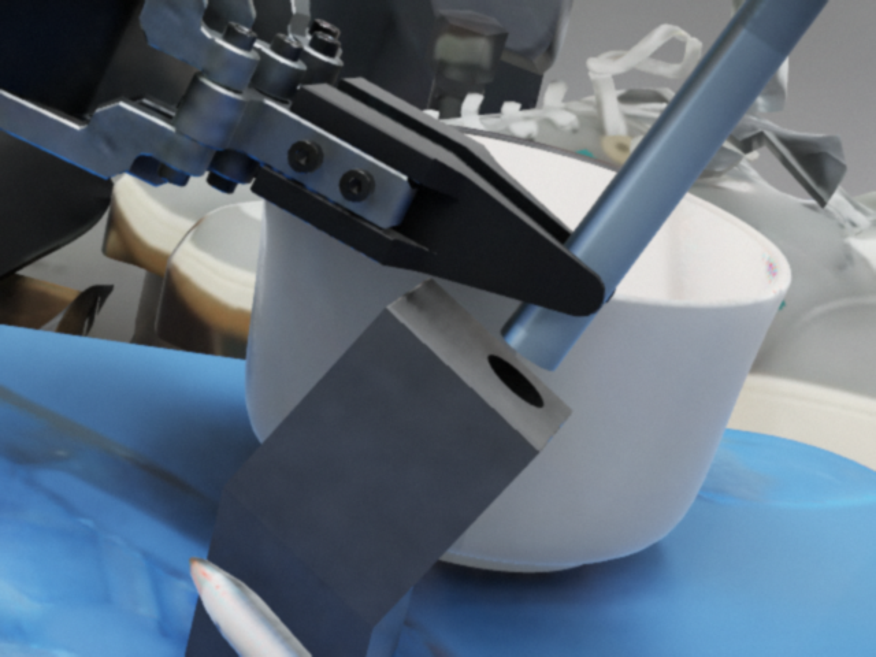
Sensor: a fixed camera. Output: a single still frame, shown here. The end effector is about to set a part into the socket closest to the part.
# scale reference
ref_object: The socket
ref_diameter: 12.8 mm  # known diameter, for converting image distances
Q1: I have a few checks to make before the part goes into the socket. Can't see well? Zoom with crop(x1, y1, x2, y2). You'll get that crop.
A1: crop(360, 130, 700, 470)
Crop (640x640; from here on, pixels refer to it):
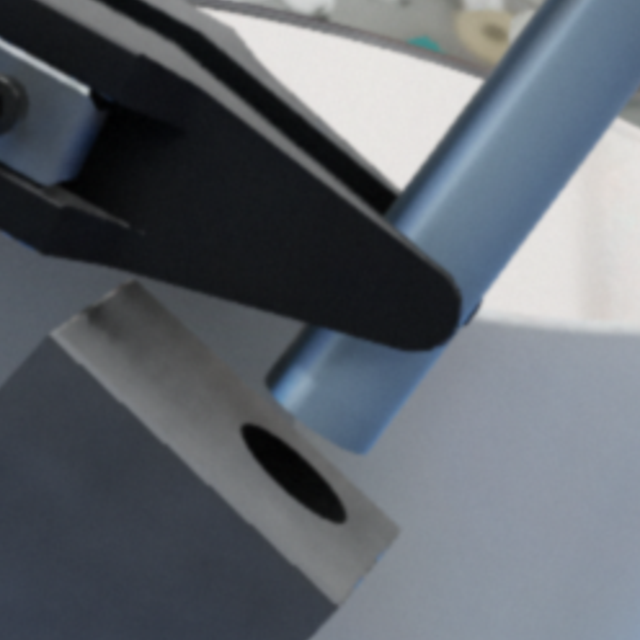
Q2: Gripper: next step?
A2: Tilt the part's tail end 6° right, pivoting on its leading end. Move the part 2.1 mm right. Then guide it straight in.
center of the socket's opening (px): (293, 473)
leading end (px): (316, 414)
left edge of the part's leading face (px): (265, 375)
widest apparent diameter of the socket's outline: 141 px
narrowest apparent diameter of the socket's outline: 37 px
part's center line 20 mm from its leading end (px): (445, 240)
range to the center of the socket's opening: 44.3 cm
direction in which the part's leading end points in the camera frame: [-0.57, 0.78, 0.25]
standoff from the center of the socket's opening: 5.5 mm
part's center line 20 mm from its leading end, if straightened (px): (464, 256)
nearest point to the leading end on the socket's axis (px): (333, 430)
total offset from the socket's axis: 2.2 mm
